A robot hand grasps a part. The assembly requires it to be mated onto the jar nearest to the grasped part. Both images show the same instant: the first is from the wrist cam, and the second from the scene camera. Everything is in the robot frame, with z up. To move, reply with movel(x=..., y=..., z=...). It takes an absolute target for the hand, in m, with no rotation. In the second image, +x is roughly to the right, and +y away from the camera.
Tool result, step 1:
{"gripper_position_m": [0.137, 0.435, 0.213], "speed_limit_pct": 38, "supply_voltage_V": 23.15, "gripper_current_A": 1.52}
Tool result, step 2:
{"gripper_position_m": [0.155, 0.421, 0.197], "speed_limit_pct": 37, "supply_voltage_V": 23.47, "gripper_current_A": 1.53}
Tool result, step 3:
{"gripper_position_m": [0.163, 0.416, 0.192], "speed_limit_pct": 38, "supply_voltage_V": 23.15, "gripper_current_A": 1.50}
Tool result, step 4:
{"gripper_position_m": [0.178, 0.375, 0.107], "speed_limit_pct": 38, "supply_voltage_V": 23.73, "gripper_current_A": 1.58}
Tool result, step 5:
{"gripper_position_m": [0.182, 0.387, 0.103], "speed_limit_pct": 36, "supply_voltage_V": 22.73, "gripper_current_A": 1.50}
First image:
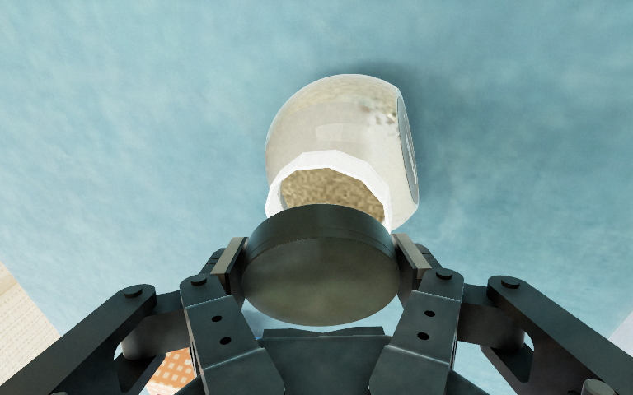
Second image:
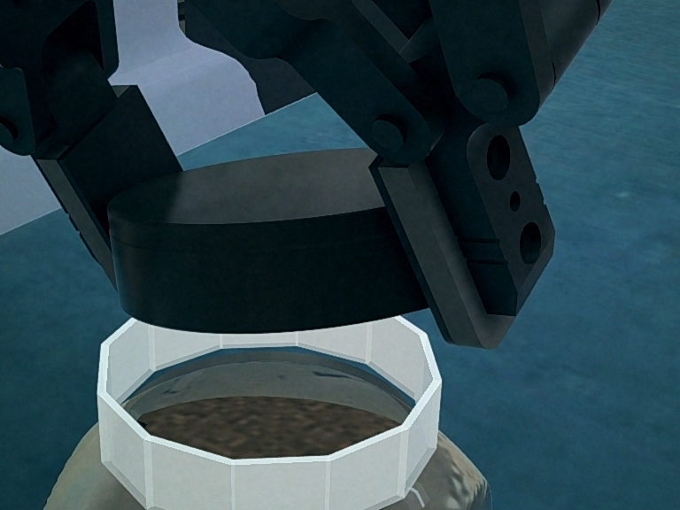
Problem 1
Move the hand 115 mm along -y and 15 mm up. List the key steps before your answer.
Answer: Now at [0.182, 0.387, 0.103]
Move by [0.000, -0.115, 0.015]
x: 0.182 + 0.000 = 0.182
y: 0.387 - 0.115 = 0.272
z: 0.103 + 0.015 = 0.118
=> movel(x=0.182, y=0.272, z=0.118)

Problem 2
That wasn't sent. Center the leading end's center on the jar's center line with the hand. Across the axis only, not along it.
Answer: movel(x=0.175, y=0.378, z=0.103)

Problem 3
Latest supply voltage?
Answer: 22.73 V

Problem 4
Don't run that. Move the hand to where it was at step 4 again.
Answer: movel(x=0.178, y=0.375, z=0.107)
